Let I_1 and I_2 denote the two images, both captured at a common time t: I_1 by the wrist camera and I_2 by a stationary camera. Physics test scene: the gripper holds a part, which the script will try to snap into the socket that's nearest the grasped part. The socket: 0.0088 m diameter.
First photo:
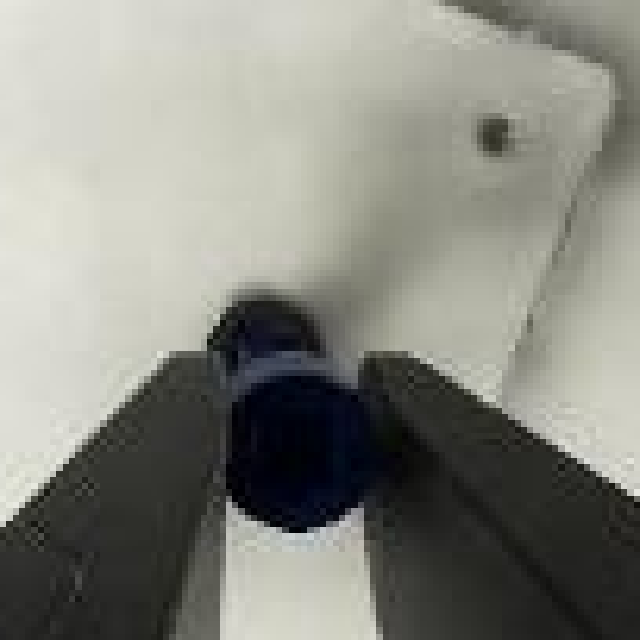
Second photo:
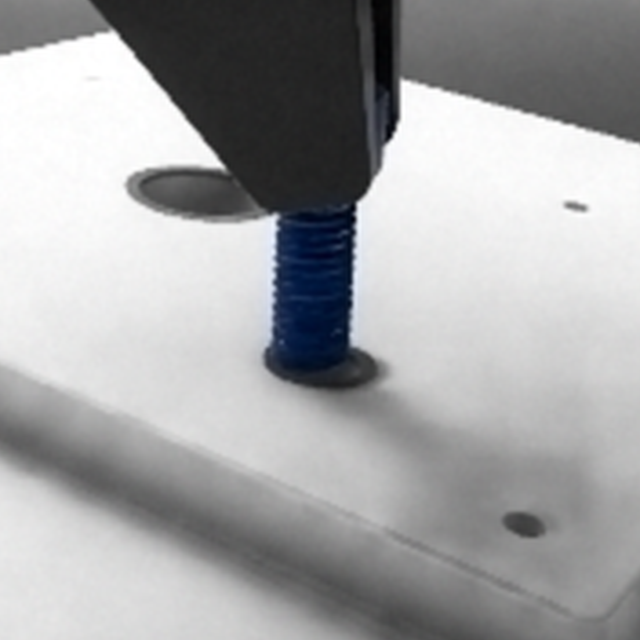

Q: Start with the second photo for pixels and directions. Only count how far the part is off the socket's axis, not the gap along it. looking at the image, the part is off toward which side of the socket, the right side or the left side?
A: the left side
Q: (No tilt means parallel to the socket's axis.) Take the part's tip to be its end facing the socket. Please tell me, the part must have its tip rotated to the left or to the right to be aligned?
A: To the left.
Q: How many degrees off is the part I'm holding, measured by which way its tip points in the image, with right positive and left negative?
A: 5°
